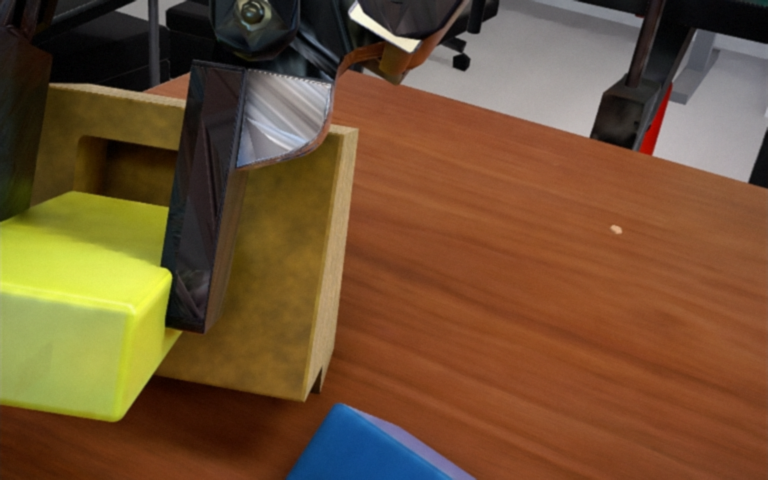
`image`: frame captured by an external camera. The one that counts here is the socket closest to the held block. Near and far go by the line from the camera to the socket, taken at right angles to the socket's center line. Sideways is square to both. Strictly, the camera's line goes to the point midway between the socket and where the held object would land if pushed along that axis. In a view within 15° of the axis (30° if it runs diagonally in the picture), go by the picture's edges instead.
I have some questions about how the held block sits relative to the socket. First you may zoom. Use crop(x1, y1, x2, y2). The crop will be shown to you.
crop(0, 10, 360, 370)
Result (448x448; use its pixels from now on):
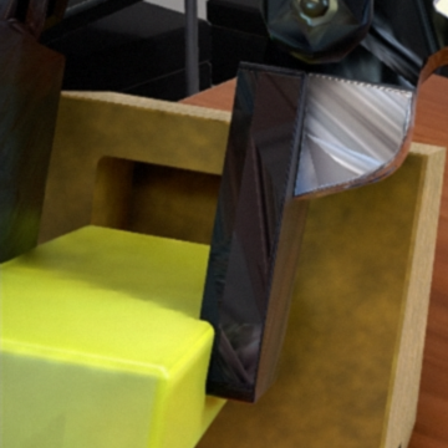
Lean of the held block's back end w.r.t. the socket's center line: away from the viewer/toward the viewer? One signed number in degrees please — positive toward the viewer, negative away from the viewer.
5
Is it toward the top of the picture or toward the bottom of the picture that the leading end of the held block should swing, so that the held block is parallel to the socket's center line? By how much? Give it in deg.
4 degrees down
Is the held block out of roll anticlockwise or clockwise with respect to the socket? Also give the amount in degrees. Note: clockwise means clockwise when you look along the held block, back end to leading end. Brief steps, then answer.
Across its leading end, its midline runs from (78, 271) to (273, 304)
Matched to the socket, that would run from (77, 273) to (273, 303)
So it's rolled about 1° clockwise
Answer: 1 degree clockwise
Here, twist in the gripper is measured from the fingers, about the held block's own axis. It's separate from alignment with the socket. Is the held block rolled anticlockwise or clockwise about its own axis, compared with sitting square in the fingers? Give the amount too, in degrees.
0 degrees
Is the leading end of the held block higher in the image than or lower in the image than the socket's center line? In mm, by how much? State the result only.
6.7 mm lower
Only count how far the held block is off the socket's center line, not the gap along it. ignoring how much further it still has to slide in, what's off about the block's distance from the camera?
it's too far
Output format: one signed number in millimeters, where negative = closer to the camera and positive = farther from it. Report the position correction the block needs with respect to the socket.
-4.3
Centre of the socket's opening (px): (193, 231)
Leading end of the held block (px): (176, 288)
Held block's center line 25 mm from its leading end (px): (122, 329)
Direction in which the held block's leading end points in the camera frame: [-0.01, -0.21, 0.98]
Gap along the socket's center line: 4.7 mm
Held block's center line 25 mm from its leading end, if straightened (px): (102, 323)
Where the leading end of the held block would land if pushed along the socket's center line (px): (187, 282)
